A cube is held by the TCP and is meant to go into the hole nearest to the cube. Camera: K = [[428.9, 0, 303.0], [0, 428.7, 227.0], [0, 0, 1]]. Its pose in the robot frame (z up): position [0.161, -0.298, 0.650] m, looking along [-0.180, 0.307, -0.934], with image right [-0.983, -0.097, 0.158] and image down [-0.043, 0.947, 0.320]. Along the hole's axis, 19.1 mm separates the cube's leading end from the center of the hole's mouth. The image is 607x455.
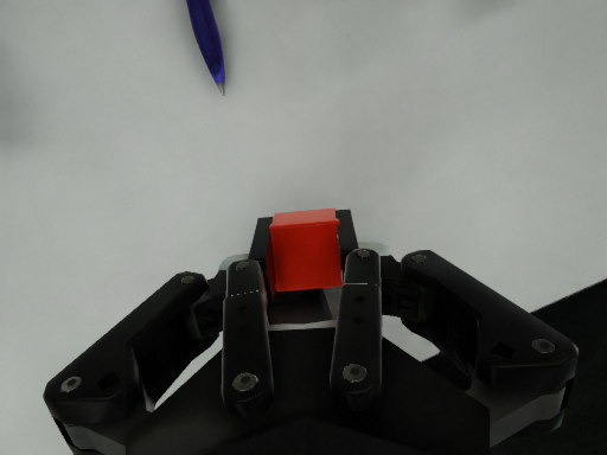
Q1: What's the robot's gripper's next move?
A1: Swing the cube's rear end 19 deg toward the camera, pivoting on its leading end. Turn it 10 deg counterclockwise, as seen from its rear end. Shift the cube 11 mm left and 8 mm away from the camera. Then push it straight in.
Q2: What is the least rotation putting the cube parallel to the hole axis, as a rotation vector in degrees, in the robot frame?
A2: [-19, -4, 3]
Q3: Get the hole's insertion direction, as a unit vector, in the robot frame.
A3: [-0.22, 0.95, -0.22]
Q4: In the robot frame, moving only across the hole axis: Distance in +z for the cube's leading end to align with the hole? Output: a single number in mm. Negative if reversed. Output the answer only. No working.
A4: -8
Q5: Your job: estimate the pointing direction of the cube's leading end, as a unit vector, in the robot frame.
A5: [-0.18, 0.98, 0.12]
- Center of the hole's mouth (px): (289, 301)
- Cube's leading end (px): (310, 278)
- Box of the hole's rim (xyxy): [250, 273, 333, 334]
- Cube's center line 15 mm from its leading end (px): (307, 247)
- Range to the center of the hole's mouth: 21.7 cm
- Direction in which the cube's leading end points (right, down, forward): [0.10, 0.97, 0.22]
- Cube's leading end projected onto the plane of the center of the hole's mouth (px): (313, 309)
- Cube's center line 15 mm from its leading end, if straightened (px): (307, 252)
